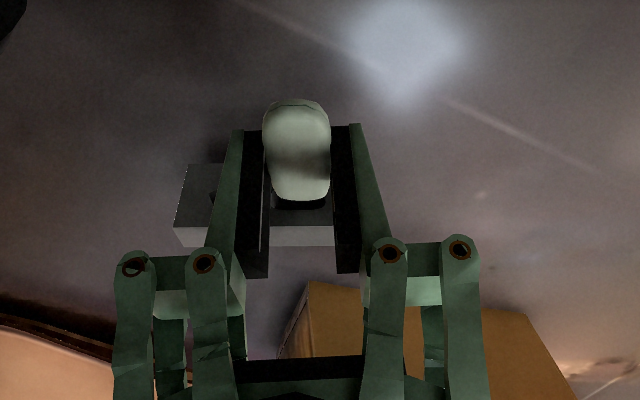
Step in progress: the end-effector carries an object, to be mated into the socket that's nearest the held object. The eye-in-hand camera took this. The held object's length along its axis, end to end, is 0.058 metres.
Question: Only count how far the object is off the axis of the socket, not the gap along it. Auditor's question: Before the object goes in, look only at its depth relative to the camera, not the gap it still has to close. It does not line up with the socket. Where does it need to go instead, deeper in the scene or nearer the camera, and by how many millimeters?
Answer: Deeper in the scene, 4.3 mm
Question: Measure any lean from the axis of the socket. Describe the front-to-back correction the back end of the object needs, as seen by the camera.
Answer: Leaning away from the camera
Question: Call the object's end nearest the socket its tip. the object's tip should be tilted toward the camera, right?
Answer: yes
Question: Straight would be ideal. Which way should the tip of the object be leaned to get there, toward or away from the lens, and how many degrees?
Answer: Toward the lens, 4°
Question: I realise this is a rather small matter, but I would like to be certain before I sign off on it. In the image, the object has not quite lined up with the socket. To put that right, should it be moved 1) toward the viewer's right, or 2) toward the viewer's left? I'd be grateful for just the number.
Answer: 2
